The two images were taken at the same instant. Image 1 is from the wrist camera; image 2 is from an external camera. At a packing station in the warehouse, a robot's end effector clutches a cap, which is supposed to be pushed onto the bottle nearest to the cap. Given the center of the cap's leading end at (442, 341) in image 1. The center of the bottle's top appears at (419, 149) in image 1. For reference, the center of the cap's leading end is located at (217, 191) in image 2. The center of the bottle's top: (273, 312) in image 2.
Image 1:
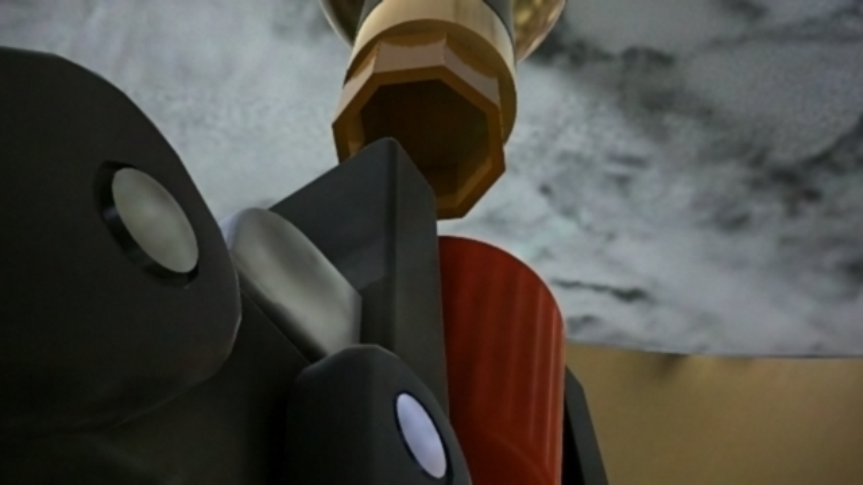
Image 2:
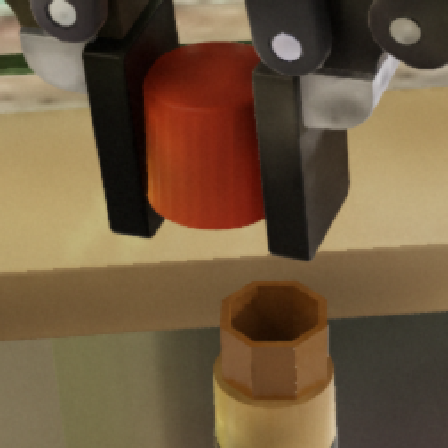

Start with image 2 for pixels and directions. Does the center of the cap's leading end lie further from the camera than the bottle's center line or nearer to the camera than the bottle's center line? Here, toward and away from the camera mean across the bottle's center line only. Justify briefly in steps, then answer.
Image 2: leading end at (217, 191), bottle at (273, 312)
Image 1: leading end at (442, 341), bottle at (419, 149)
Let g be the gap along the axis, d the offset away from image 2's camera, and s the offset to the right in image 2
s ≈ -8.4 mm
In image 2 it looks 20.1 mm out along the axis: 0.78 g + 0.63 d + 0.01 s = 20.1
In image 1 it looks 17.5 mm out along the axis: 0.4 g + 0.8 d - 0.44 s = 17.5
Solving: g = 20.0 mm, d = 7.2 mm
Answer: Further

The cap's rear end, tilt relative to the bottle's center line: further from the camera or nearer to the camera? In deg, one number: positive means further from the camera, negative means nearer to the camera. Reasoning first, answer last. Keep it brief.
If it were straight, the cap would be seen about 54° from end-on
It's seen about 57° from end-on
Its rear end leans 57 - 54 = 3° further from the camera, so its leading end points nearer to the camera
Answer: 3

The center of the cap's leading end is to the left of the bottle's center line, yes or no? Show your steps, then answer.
Leading end at (217, 191), bottle at (273, 312)
Gap along the axis ≈ 20.1 mm
Pushed straight on, it lands at (222, 288)
Its miss has a component of 50.3 px to the left
Scale that way ≈ 5.98 px/mm
Offset = 50.3 / 5.98 = 8.4 mm
Answer: Yes

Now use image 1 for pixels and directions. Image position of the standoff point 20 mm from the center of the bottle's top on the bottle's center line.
(409, 240)

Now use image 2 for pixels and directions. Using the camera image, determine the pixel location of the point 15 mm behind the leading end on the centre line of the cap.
(212, 111)

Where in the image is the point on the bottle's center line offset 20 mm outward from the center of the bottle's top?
(270, 215)

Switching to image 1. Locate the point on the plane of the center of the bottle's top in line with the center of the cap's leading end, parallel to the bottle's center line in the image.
(446, 237)
